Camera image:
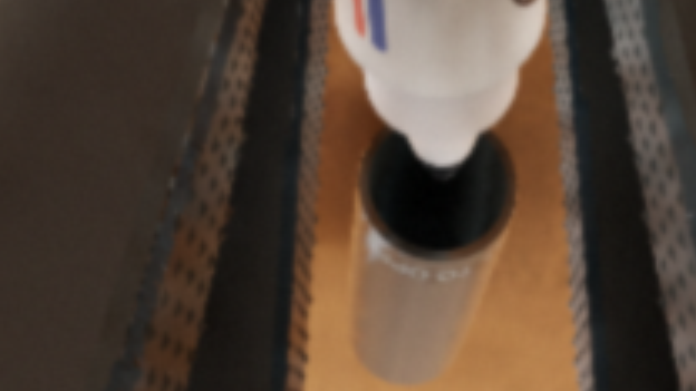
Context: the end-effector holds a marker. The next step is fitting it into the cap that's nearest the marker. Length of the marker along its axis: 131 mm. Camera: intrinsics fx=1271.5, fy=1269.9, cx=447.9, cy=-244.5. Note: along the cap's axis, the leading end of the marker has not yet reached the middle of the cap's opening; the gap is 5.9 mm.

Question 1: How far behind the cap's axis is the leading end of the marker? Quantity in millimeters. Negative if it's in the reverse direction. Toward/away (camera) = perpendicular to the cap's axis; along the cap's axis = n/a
-2
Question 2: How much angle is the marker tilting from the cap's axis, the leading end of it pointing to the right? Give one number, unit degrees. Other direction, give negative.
6
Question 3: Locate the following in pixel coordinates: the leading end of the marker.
(443, 169)
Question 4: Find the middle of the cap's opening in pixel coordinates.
(438, 181)
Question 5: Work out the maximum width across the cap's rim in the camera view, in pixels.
140
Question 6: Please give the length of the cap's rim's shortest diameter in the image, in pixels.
132
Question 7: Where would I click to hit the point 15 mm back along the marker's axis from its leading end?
(441, 86)
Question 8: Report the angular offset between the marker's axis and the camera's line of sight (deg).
26
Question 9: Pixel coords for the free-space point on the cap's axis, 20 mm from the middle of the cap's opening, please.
(461, 78)
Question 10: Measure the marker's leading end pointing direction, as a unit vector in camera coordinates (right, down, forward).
[0.00, 0.69, 0.72]
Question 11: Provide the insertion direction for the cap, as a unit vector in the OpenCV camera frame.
[-0.10, 0.68, 0.73]
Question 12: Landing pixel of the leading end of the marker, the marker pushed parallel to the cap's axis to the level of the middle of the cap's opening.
(436, 197)
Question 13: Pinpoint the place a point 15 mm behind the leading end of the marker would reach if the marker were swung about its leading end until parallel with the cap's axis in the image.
(461, 89)
